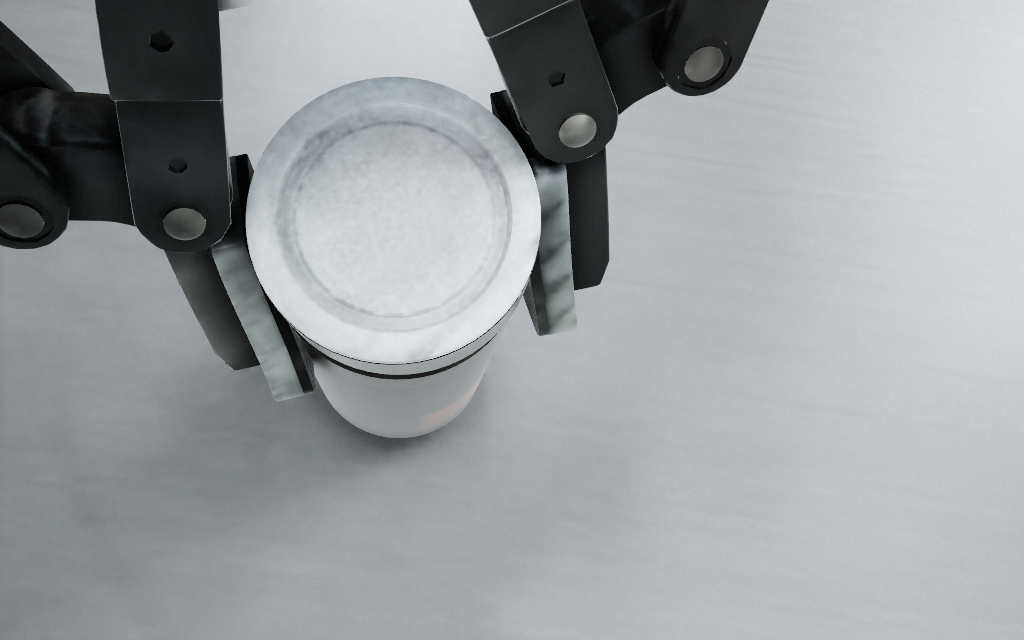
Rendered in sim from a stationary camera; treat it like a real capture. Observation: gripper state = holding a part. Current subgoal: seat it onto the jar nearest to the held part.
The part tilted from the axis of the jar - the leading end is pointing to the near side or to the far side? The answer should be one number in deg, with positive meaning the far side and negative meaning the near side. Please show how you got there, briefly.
If it were straight, the part would be seen about 17° from end-on
It's seen about 14° from end-on
Its back end leans 17 - 14 = 3° to the near side, so its leading end points to the far side
Final answer: 3
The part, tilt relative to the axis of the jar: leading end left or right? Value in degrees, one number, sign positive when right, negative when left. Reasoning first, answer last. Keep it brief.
Leading end at [399, 239]
10 mm back along its center line: [395, 221]
If it were straight, that would be at [398, 218]
The difference has a component of 3.4 px left
At about 7.22 px/mm, that's 3.4 / 7.22 = 0.5 mm
Its back end leans asin(0.5 / 10) = 3° that way, so its leading end points right
Final answer: 3
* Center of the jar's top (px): [397, 252]
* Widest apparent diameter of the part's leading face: 272 px
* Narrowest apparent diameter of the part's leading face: 263 px
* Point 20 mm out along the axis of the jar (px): [396, 211]
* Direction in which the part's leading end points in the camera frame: [-0.06, 0.17, 0.98]
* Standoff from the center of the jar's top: 8.2 mm
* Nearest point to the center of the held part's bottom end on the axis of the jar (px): [397, 236]
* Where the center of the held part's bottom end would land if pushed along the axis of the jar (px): [399, 254]
